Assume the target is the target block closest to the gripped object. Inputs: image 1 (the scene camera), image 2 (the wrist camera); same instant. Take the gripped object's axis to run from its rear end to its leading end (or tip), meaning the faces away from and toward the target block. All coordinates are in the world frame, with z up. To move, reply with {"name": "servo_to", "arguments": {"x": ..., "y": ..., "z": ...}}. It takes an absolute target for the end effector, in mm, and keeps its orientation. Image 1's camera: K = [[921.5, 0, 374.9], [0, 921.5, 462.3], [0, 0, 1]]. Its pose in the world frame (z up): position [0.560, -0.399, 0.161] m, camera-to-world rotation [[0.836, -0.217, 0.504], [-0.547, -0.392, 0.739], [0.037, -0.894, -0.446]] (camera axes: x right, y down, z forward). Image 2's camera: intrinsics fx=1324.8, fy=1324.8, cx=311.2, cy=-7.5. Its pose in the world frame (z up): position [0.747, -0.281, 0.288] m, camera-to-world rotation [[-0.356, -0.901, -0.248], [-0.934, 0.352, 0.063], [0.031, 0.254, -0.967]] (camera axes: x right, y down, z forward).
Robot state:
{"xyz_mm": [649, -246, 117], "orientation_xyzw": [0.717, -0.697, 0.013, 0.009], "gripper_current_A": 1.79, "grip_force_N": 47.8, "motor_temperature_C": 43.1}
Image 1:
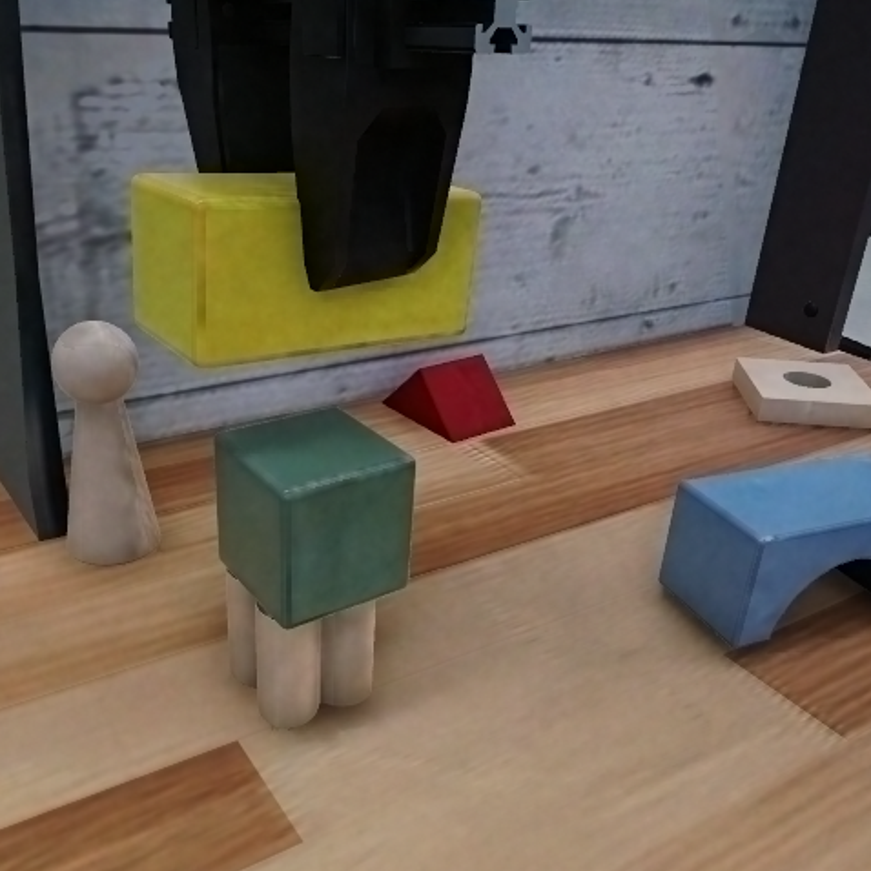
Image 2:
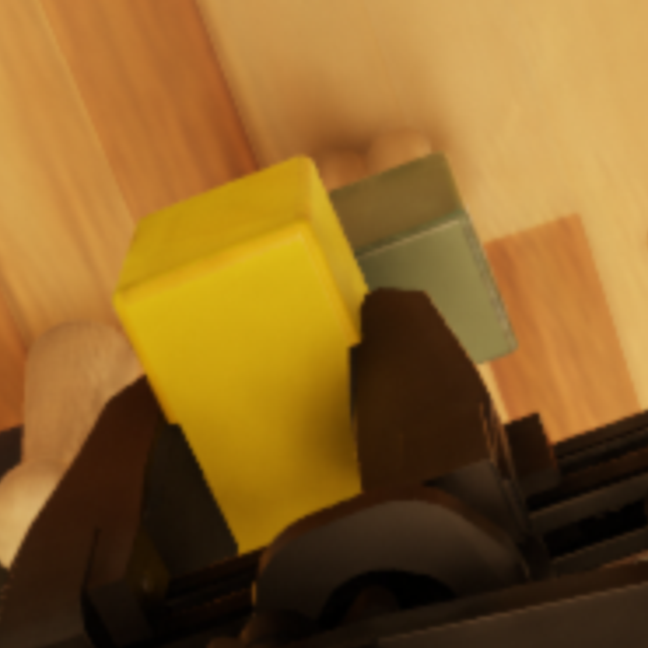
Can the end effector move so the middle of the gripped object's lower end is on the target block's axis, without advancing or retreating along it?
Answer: {"name": "servo_to", "arguments": {"x": 640, "y": -264, "z": 117}}

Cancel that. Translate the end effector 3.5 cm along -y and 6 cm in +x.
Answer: {"name": "servo_to", "arguments": {"x": 709, "y": -281, "z": 117}}

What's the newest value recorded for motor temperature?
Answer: 43.1 C
